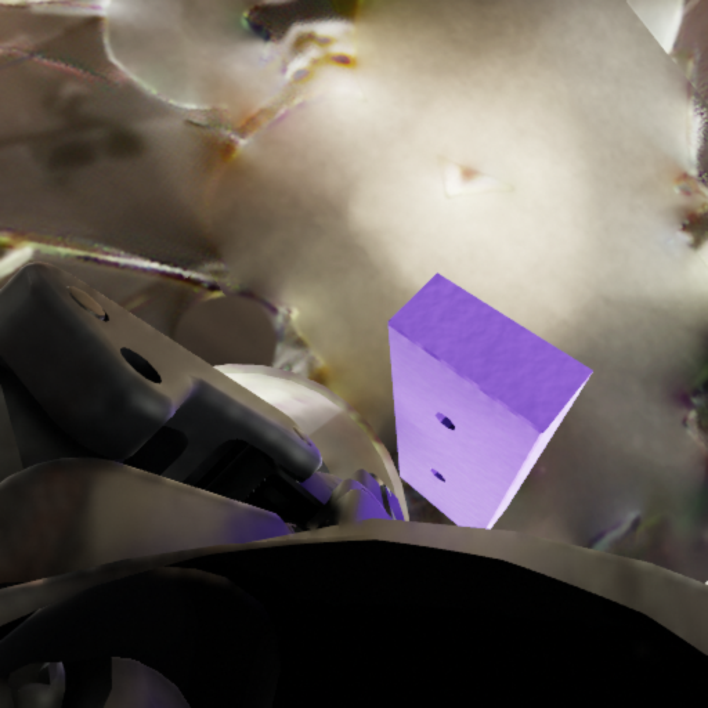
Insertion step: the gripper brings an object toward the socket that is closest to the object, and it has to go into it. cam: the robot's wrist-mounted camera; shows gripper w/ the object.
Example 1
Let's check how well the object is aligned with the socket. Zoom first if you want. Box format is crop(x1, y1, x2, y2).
crop(320, 360, 470, 510)
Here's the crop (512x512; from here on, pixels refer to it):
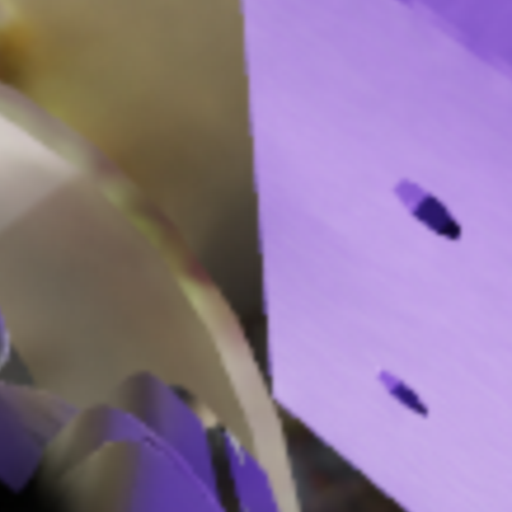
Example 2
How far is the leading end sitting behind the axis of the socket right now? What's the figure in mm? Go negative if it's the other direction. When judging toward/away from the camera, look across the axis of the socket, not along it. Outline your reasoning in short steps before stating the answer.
Leading end at (192, 406), socket at (426, 208)
Gap along the axis ≈ 26.5 mm
Pushed straight in, it lands at (390, 185)
Its miss has a component of 6.6 px away from the viewer
Scale that way ≈ 3.64 px/mm
Offset = 6.6 / 3.64 = 1.8 mm
Final answer: 1.8
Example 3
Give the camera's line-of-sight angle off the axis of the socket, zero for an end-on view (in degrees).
71°
